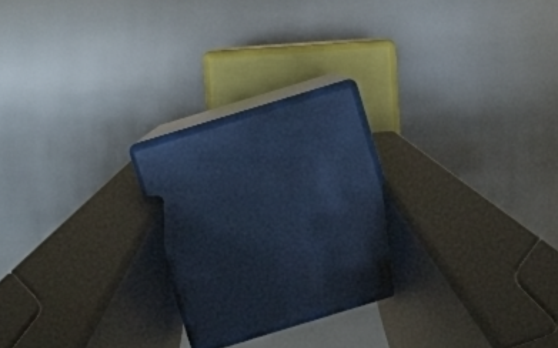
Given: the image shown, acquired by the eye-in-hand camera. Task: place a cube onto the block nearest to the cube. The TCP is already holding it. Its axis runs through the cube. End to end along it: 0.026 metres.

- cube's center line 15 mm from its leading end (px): (273, 202)
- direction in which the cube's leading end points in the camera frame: [-0.02, -0.07, 1.00]
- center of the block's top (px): (305, 141)
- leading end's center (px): (272, 184)

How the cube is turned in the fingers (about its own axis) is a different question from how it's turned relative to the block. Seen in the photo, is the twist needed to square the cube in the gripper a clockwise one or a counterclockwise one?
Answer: It's a clockwise twist.

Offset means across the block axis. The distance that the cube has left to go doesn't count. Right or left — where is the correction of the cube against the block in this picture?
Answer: Right

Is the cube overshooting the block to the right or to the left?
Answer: left

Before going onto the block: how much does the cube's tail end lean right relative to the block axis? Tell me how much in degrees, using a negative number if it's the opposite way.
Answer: 0

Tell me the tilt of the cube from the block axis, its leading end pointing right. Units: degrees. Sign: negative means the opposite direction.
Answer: 0

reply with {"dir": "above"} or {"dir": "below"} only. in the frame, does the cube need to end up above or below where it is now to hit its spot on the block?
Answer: {"dir": "above"}
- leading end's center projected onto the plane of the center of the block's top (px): (272, 176)

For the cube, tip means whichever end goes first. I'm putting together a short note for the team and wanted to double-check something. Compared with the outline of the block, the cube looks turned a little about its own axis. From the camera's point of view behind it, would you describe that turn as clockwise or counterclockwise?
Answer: Counterclockwise

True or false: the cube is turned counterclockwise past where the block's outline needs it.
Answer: True
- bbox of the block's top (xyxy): [201, 38, 407, 243]
